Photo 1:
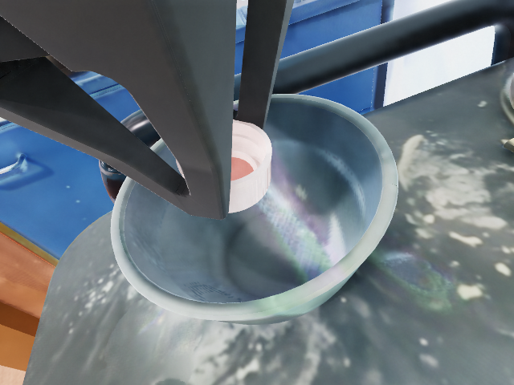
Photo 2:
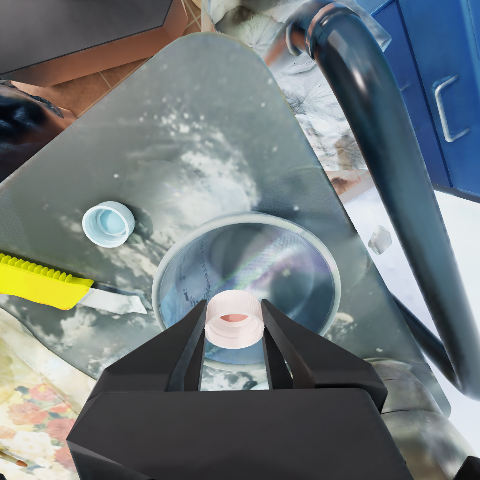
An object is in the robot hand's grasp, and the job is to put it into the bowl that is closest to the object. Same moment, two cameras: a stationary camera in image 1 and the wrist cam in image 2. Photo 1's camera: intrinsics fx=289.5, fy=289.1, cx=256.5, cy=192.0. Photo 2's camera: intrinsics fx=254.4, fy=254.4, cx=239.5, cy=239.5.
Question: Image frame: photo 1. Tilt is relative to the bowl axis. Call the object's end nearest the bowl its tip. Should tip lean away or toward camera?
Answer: toward

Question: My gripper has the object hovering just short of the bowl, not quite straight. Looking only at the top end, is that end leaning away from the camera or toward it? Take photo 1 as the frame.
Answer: Toward the camera.

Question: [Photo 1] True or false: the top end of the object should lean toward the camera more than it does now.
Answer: False

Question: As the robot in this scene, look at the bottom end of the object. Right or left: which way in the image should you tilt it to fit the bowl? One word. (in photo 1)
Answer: right

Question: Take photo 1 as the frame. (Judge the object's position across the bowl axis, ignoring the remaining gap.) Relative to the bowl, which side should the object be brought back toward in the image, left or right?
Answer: Right

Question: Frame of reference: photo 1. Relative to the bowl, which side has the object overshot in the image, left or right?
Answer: Left

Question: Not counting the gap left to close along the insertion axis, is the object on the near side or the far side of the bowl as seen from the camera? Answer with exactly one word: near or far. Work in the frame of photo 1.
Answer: near
